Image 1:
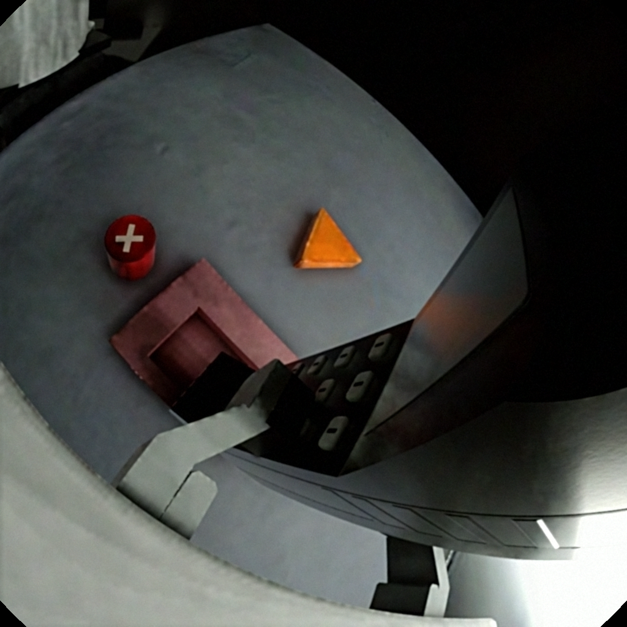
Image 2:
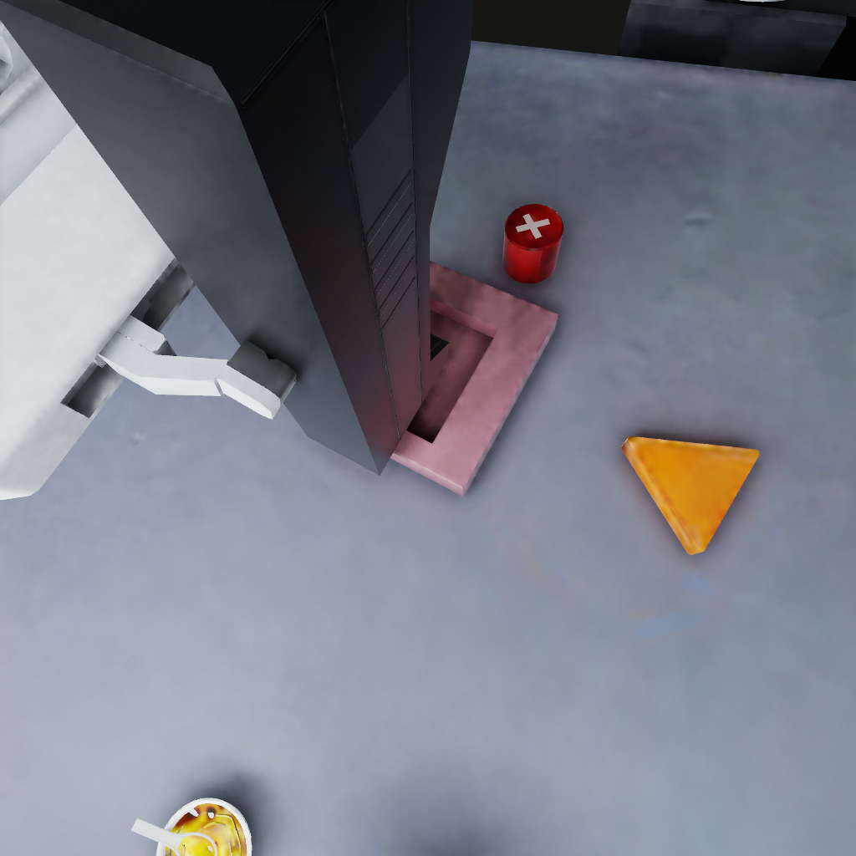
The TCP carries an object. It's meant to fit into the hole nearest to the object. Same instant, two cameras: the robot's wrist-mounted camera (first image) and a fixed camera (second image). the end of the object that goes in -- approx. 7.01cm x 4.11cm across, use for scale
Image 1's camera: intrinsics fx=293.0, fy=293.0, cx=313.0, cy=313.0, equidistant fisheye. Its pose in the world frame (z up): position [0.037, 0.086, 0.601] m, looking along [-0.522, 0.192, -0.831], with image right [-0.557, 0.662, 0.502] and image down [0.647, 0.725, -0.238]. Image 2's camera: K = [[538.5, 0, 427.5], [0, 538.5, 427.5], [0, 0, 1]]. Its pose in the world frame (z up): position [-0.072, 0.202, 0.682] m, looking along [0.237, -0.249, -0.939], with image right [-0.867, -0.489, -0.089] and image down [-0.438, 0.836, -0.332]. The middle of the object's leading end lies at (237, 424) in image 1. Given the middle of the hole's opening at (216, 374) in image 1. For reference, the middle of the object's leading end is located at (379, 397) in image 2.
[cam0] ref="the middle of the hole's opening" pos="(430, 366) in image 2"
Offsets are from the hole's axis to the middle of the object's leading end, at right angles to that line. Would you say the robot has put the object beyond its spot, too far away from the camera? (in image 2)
No
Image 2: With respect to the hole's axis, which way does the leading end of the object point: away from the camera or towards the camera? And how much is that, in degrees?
Away, 3°
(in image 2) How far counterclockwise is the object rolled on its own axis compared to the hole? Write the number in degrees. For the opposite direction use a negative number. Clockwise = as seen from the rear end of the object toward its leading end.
1
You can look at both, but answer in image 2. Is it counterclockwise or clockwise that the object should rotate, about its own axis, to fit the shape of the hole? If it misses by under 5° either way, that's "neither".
neither
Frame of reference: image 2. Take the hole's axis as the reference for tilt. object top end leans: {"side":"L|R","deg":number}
{"side":"R","deg":4}
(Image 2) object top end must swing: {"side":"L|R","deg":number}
{"side":"L","deg":4}
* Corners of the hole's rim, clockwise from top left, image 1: (146, 355), (198, 305), (280, 389), (237, 441)
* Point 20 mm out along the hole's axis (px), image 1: (223, 372)
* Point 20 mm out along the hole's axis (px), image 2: (426, 348)
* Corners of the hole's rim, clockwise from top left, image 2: (428, 297), (499, 328), (432, 443), (359, 406)
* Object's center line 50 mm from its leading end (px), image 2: (368, 354)
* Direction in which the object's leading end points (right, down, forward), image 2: [0.00, 0.30, 0.95]
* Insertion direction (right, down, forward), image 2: [0.09, 0.33, 0.94]
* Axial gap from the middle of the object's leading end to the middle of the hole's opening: 3.4 mm
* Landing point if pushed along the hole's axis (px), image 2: (380, 400)
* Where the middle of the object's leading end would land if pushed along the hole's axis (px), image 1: (235, 423)
